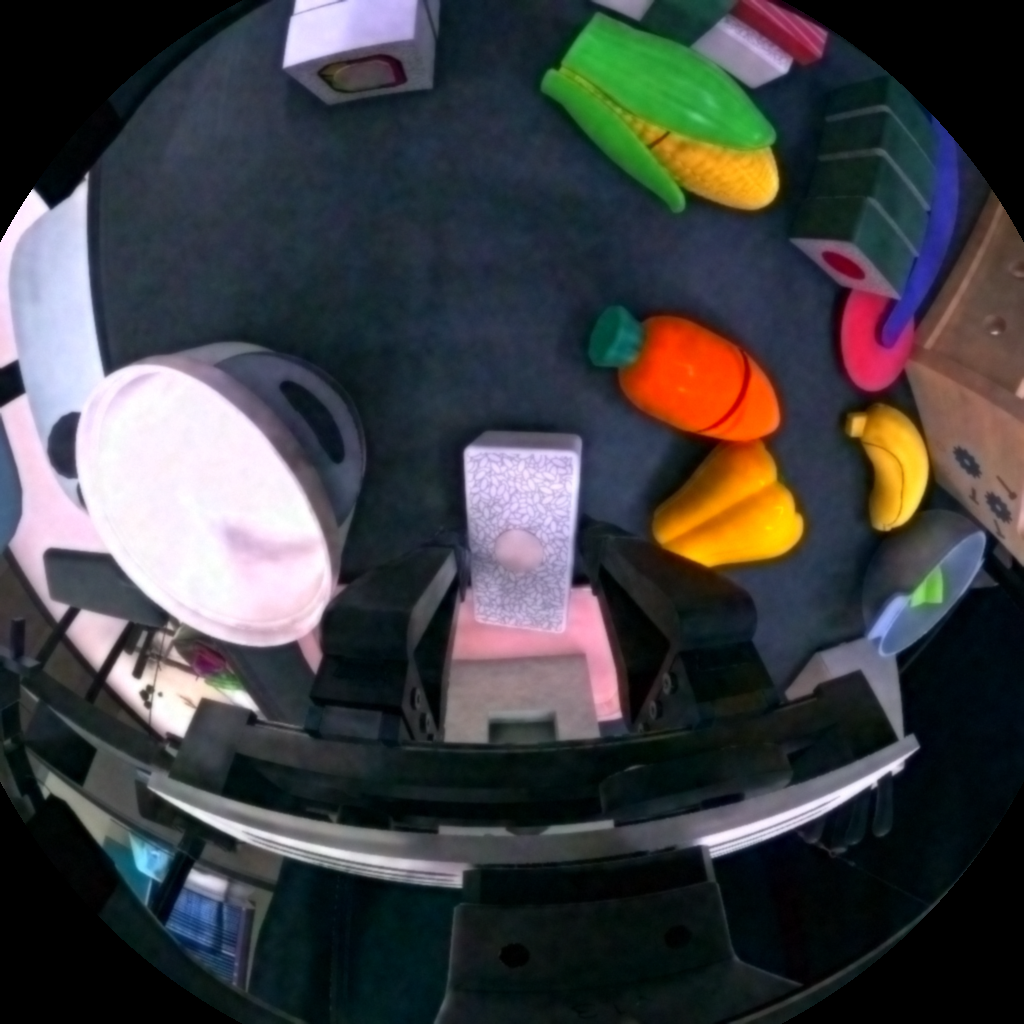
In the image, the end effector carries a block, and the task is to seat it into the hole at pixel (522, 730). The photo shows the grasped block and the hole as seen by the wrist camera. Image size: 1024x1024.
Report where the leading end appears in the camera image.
[524, 611]

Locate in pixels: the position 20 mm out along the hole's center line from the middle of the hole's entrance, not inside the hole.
[523, 713]

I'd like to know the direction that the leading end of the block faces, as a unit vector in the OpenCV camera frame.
[0.02, 0.91, 0.42]

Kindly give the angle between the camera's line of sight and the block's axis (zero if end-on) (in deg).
51°

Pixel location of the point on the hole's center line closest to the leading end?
[524, 648]

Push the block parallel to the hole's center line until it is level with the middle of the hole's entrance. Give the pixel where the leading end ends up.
[522, 700]

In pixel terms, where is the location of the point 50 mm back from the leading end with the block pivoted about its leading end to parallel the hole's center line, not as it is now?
[525, 510]

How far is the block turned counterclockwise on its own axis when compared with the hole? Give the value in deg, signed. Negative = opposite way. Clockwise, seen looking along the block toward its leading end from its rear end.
-13

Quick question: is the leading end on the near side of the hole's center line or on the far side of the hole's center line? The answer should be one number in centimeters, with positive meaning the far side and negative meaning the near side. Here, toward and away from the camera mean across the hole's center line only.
1.86

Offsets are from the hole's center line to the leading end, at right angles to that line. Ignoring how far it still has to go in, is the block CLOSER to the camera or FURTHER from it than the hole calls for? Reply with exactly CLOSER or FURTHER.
FURTHER

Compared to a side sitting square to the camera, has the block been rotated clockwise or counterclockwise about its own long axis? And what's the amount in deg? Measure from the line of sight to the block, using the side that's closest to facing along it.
clockwise, 10°

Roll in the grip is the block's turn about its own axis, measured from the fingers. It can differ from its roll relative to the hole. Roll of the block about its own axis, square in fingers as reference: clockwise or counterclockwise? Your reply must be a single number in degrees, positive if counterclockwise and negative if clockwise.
-13

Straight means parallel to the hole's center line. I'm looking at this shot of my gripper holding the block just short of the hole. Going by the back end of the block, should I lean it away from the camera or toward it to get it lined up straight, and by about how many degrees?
Toward the camera, 10°

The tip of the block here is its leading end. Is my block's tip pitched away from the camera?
No.
